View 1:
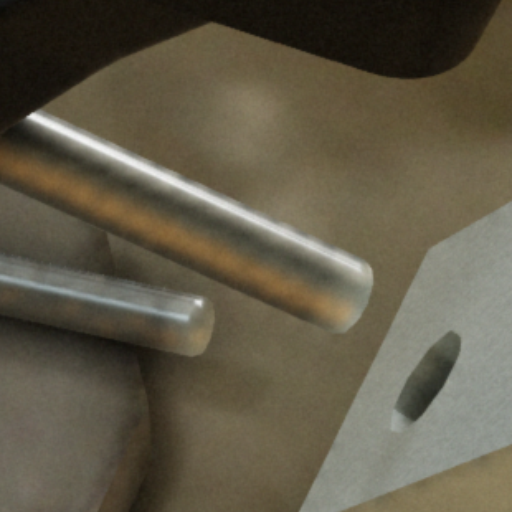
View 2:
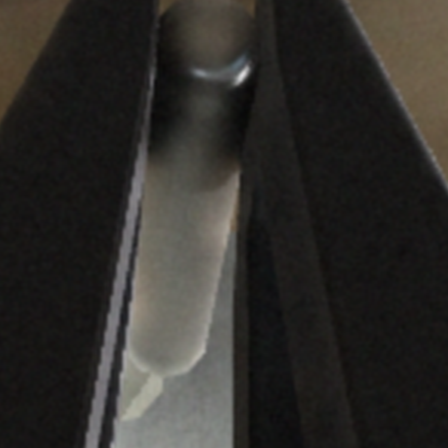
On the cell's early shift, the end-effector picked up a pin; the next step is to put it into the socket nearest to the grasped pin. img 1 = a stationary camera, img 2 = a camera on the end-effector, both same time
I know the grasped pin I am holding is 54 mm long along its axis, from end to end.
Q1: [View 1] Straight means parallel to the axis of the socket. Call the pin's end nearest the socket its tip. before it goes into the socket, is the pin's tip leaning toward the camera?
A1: no
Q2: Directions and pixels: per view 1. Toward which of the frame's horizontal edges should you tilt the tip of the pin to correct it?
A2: Toward the bottom edge
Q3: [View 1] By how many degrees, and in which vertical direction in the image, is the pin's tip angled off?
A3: 8° up
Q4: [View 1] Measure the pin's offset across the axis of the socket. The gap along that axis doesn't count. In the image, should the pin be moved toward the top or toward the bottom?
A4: Bottom
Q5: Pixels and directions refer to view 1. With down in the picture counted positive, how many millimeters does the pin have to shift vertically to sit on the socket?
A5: 2.7 mm
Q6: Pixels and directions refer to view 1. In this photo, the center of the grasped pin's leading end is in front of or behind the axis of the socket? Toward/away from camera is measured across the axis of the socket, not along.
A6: Behind
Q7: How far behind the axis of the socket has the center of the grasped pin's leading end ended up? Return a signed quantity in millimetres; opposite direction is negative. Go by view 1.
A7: 2.1
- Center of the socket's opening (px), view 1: (425, 381)
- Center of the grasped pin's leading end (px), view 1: (358, 302)
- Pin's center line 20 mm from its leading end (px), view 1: (160, 211)
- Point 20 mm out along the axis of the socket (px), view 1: (239, 262)
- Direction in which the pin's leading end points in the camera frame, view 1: [0.87, 0.37, 0.33]
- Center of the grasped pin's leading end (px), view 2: (163, 343)
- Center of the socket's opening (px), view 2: (107, 366)
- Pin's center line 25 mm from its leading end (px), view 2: (180, 227)
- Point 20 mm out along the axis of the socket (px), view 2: (153, 290)
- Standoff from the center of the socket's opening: 8.6 mm
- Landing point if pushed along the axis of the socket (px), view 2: (143, 373)
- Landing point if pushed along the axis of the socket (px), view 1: (436, 352)
